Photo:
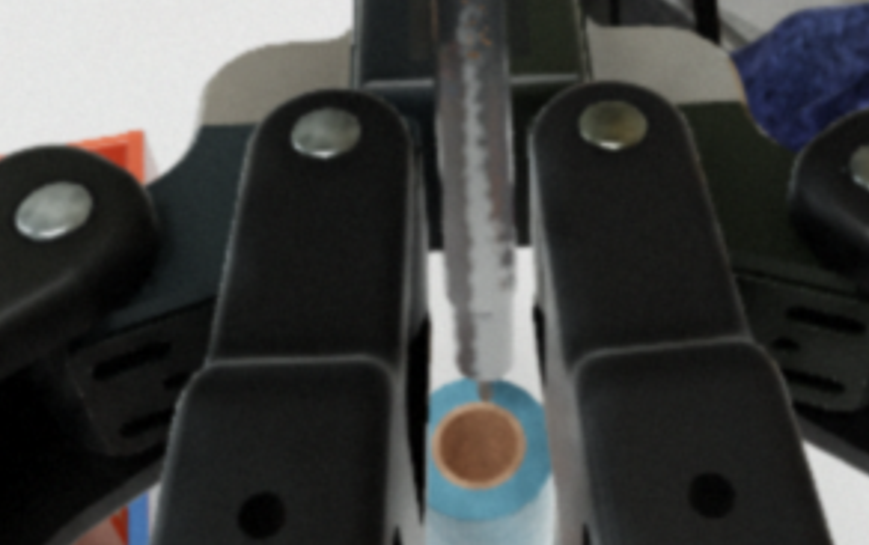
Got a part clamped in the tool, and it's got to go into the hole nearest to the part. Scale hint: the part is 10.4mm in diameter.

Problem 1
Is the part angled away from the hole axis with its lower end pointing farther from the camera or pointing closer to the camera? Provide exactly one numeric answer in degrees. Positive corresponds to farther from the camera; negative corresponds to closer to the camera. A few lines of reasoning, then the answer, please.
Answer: If it were straight, the part would be seen about 30° from end-on
It's seen about 35° from end-on
Its top leans 35 - 30 = 5° farther from the camera, so its lower end points closer to the camera
Final answer: -5
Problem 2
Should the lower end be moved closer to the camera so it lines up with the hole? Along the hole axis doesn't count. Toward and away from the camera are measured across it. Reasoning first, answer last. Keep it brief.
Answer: Lower end at (486, 398), hole at (478, 444)
Gap along the axis ≈ 5.7 mm
Pushed straight in, it lands at (487, 416)
Its miss has a component of 27.1 px farther from the camera
Scale that way ≈ 5.87 px/mm
Offset = 27.1 / 5.87 = 4.6 mm
Final answer: yes
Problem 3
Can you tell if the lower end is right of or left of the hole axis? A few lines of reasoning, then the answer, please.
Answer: Lower end at (486, 398), hole at (478, 444)
Gap along the axis ≈ 5.7 mm
Pushed straight in, it lands at (487, 416)
Its miss has a component of 10.2 px right
Scale that way ≈ 6.4 px/mm
Offset = 10.2 / 6.4 = 1.6 mm
Final answer: right
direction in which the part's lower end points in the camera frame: [0.00, 0.76, 0.65]
